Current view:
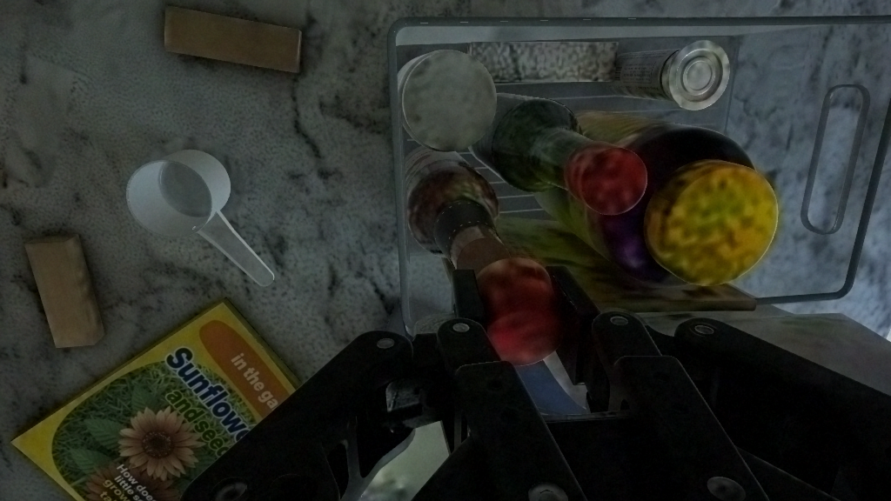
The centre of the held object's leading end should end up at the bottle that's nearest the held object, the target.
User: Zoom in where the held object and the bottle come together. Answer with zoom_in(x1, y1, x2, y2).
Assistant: zoom_in(390, 160, 570, 340)
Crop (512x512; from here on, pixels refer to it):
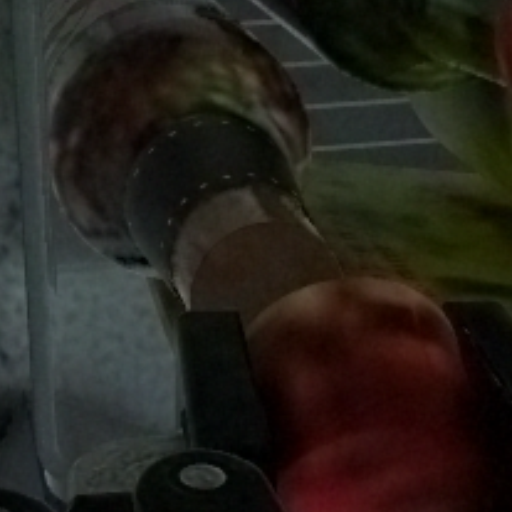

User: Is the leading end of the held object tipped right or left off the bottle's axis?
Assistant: Right

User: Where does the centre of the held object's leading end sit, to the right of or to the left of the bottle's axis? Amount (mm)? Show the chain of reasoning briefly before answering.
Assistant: Leading end at (342, 366), bottle at (267, 297)
Gap along the axis ≈ 34.4 mm
Pushed straight on, it lands at (277, 266)
Its miss has a component of 8.4 px right
Scale that way ≈ 7.35 px/mm
Offset = 8.4 / 7.35 = 1.1 mm
Answer: Right, 1.1 mm

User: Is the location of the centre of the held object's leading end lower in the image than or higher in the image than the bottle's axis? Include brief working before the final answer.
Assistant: Leading end at (342, 366), bottle at (267, 297)
Gap along the axis ≈ 34.4 mm
Pushed straight on, it lands at (277, 266)
Its miss has a component of 30.7 px toward the top of the picture
Scale that way ≈ 7.05 px/mm
Offset = 30.7 / 7.05 = 4.4 mm
Answer: Higher

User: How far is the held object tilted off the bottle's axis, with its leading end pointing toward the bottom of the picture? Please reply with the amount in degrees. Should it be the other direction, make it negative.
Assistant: -20

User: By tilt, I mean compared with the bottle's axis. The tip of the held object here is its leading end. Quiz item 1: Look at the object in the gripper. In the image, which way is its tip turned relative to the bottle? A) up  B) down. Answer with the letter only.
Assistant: A
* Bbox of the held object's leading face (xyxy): [228, 276, 456, 447]
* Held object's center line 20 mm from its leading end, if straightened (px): (393, 444)
